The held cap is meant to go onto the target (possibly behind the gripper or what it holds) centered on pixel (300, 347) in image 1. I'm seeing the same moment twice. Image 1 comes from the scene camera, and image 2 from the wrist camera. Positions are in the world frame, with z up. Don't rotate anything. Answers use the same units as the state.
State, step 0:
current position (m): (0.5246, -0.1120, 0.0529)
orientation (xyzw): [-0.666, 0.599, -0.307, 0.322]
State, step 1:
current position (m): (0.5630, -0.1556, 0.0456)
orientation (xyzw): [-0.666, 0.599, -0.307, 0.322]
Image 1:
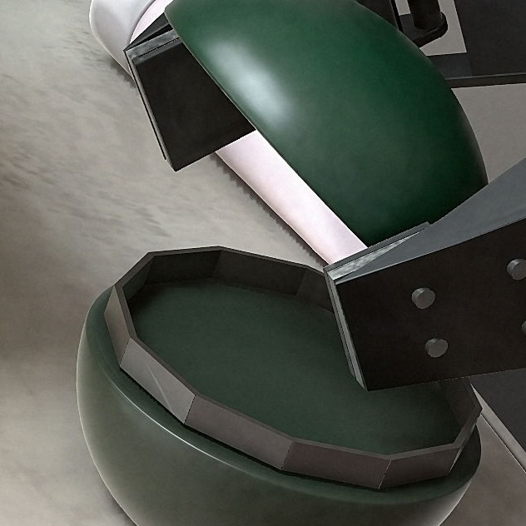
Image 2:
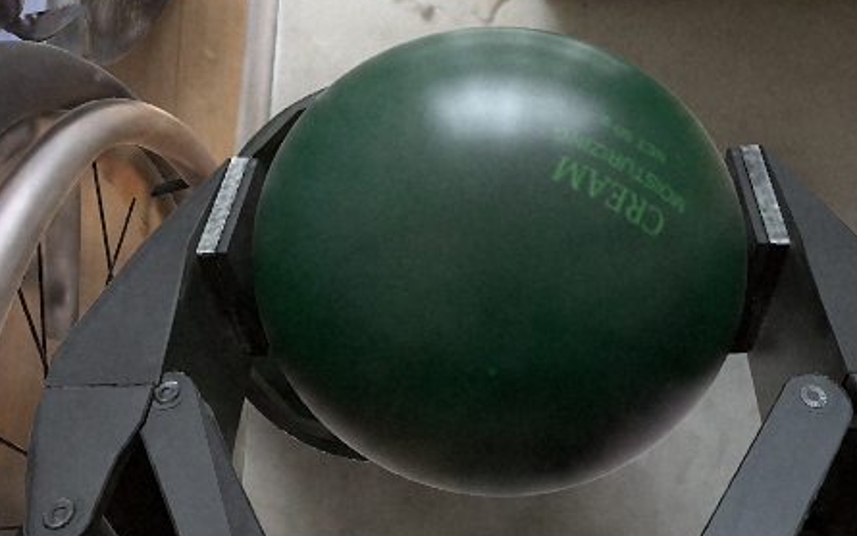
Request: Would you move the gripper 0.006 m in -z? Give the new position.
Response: (0.5630, -0.1556, 0.0396)
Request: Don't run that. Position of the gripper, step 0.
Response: (0.5246, -0.1120, 0.0529)
